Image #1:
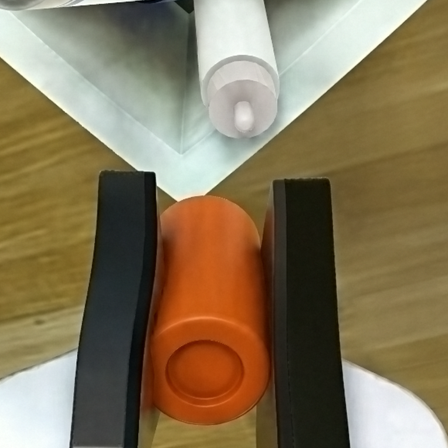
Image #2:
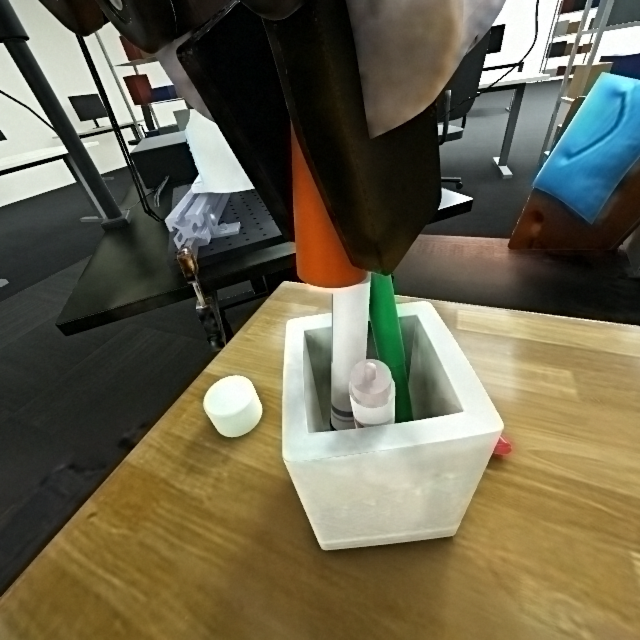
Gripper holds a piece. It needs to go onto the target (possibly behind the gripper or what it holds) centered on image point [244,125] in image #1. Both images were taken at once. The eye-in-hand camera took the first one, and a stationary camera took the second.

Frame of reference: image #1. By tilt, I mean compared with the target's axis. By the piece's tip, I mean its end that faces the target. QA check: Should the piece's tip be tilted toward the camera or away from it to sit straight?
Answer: The tip should be tilted 9° toward the camera.

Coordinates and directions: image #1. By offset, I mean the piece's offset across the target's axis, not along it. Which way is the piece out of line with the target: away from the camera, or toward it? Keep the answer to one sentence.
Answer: It is out of line away from the camera.

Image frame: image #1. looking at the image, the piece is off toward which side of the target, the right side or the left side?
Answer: the left side

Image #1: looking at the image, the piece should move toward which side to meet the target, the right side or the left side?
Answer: the right side

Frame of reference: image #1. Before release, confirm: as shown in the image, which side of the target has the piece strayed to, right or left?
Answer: Left
